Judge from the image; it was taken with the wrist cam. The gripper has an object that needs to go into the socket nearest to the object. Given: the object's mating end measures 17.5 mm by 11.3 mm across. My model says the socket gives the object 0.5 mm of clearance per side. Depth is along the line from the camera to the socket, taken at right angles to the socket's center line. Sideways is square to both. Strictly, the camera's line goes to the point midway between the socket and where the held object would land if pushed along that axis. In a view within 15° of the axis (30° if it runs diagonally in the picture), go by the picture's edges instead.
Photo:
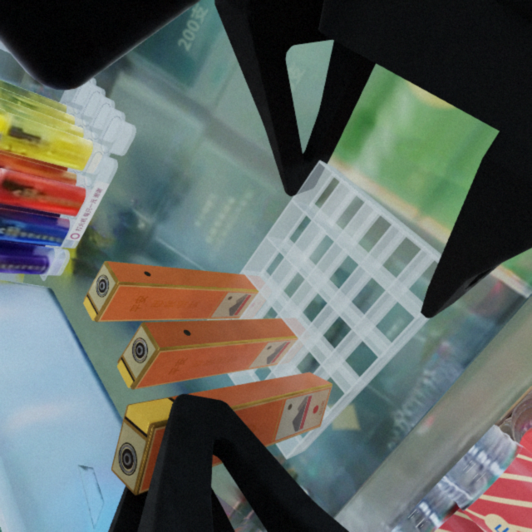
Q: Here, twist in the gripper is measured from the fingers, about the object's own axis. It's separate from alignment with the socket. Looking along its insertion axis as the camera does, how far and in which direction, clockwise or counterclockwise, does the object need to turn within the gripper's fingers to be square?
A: It needs to turn 24° clockwise in the fingers.
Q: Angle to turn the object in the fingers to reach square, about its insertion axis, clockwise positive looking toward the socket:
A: +24°
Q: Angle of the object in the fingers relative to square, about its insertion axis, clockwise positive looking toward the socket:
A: -24°
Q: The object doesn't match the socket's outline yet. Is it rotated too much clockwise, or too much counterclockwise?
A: It's rotated too much counterclockwise.
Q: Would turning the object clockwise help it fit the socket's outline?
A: Yes.
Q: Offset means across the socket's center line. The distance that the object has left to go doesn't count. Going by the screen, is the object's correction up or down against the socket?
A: The correction is up on the screen.
